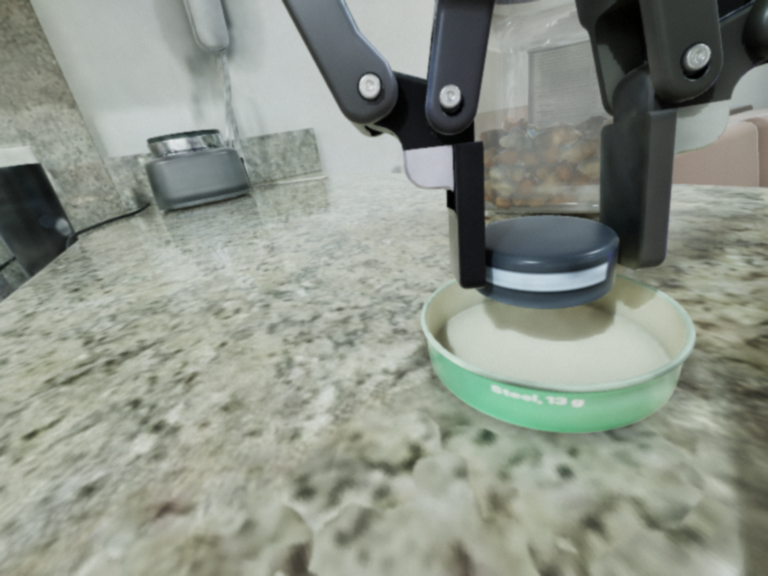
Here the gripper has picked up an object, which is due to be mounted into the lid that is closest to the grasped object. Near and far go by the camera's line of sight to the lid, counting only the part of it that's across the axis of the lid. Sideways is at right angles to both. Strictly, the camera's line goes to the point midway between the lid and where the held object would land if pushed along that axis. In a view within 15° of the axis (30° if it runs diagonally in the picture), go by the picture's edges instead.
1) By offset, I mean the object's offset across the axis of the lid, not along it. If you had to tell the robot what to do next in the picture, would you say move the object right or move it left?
I'd say move it right.
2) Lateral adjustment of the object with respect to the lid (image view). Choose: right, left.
Right
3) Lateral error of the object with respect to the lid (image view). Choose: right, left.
Left
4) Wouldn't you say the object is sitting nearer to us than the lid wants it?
No
